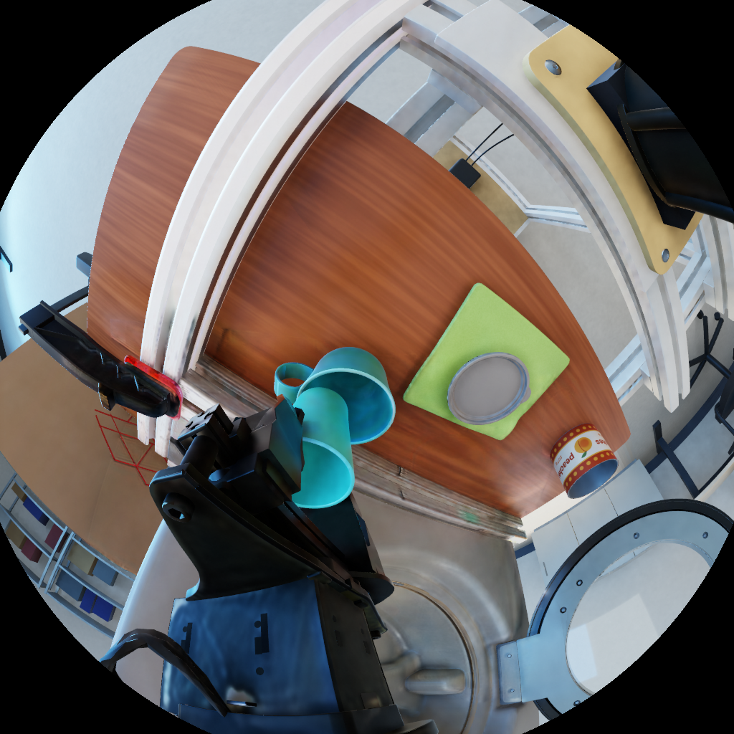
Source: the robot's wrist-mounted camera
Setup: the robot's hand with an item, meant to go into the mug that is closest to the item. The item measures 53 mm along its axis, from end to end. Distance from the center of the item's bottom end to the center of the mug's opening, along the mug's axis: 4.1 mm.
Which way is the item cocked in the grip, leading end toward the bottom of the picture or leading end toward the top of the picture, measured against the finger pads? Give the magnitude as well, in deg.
down, 1 degree
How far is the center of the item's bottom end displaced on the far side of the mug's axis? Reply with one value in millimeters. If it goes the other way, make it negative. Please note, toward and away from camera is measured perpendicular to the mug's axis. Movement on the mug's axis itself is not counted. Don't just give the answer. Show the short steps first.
Leading end at (321,410), mug at (345,411)
Gap along the axis ≈ 4.1 mm
Pushed straight in, it lands at (322,405)
Its miss has a component of 1.5 px nearer to the camera
Scale that way ≈ 1.29 px/mm
Offset = 1.5 / 1.29 = 1.2 mm
Final answer: -1.2
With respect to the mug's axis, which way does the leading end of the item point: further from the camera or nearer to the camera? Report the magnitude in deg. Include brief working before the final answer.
If it were straight, the item would be seen about 43° from end-on
It's seen about 33° from end-on
Its rear end leans 43 - 33 = 10° nearer to the camera, so its leading end points further from the camera
Final answer: further, 10 degrees
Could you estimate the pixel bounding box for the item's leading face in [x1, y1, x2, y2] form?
[295, 386, 348, 431]
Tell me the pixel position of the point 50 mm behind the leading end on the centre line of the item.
(304,472)
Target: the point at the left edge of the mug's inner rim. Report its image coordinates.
(299,401)
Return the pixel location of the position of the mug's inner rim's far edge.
(337,442)
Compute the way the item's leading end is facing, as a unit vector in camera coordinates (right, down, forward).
[0.01, -0.38, 0.92]
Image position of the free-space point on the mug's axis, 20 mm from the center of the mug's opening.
(341,436)
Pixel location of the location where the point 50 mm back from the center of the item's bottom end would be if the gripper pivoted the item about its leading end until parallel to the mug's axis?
(303,484)
